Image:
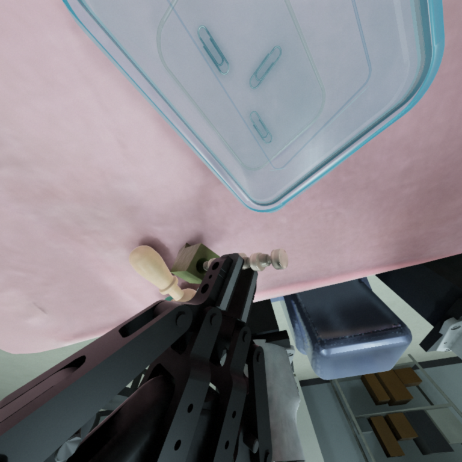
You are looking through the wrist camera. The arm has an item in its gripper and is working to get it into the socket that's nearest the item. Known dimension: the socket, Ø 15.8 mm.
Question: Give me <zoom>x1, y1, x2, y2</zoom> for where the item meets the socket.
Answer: <zoom>160, 210, 260, 310</zoom>
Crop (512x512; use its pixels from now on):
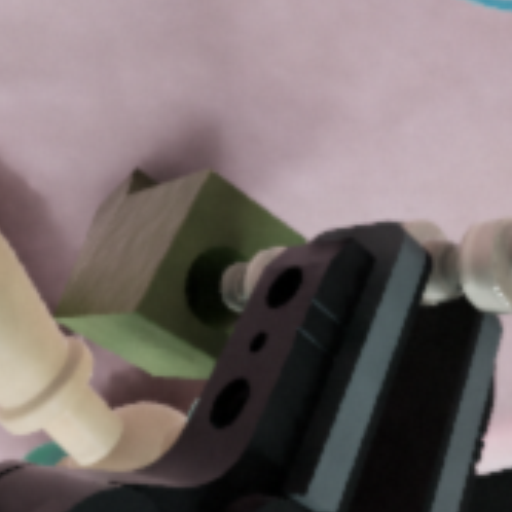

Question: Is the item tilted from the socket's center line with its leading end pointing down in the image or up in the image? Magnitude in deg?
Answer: 1° up

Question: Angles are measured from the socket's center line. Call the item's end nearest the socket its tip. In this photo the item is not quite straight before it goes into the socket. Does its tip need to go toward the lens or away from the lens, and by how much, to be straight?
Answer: Away from the lens, 3°

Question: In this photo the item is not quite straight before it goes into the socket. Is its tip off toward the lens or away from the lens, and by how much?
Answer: Toward the lens, 3°

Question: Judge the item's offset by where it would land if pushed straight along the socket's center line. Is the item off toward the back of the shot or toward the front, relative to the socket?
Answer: Toward the back
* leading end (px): [236, 287]
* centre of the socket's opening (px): [222, 287]
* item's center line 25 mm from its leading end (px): [323, 279]
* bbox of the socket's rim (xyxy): [185, 246, 256, 329]
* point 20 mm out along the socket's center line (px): [282, 280]
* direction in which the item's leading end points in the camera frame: [-0.70, 0.21, 0.68]
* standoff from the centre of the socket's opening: 2.5 mm
